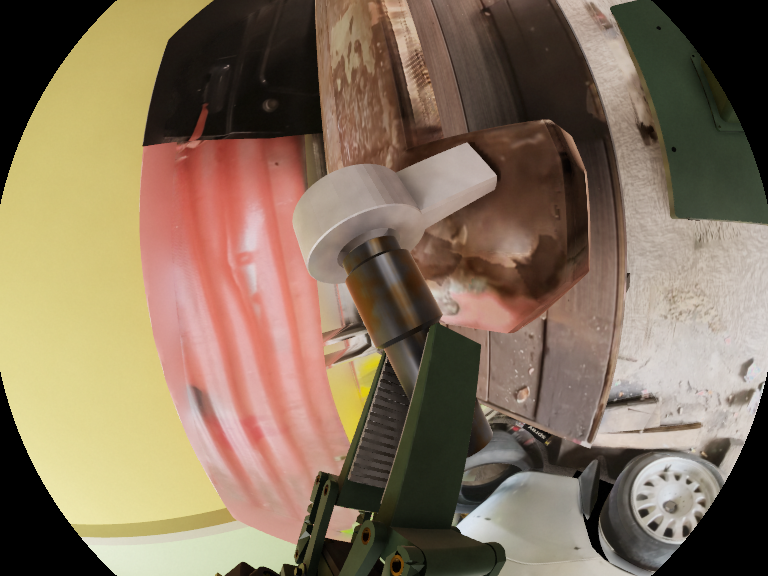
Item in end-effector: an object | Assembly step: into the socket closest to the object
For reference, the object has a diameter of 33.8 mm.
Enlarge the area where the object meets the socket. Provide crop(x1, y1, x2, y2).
crop(270, 190, 480, 400)
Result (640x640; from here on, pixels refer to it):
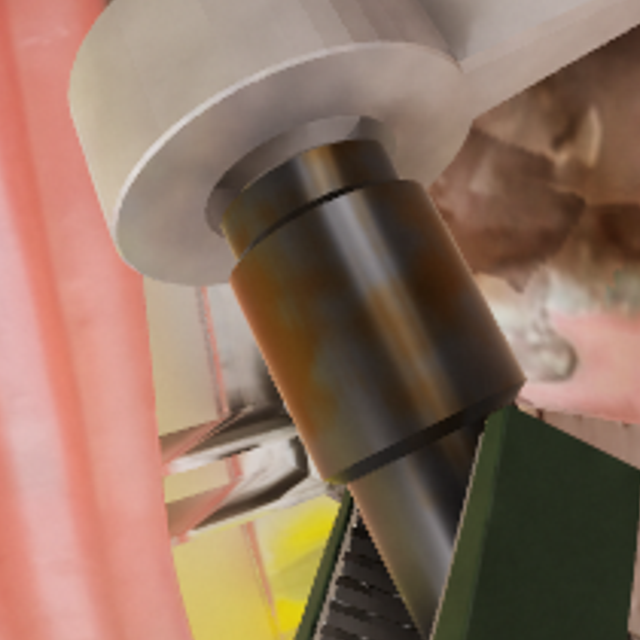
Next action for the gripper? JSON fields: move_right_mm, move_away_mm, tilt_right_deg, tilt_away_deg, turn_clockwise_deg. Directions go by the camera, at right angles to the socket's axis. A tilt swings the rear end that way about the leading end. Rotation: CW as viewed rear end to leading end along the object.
{"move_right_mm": 0.3, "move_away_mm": 6.6, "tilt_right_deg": -1, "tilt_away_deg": -7, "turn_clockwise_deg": 0}
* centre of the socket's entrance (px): [302, 183]
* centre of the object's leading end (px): [299, 180]
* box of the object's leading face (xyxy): [221, 131, 375, 225]
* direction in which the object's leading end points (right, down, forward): [-0.44, -0.88, 0.21]
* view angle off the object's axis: 69°
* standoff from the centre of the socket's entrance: 2.8 mm
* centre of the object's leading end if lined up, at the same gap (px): [309, 196]
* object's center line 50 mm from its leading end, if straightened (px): [437, 468]
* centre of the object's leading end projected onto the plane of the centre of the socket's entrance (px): [293, 166]
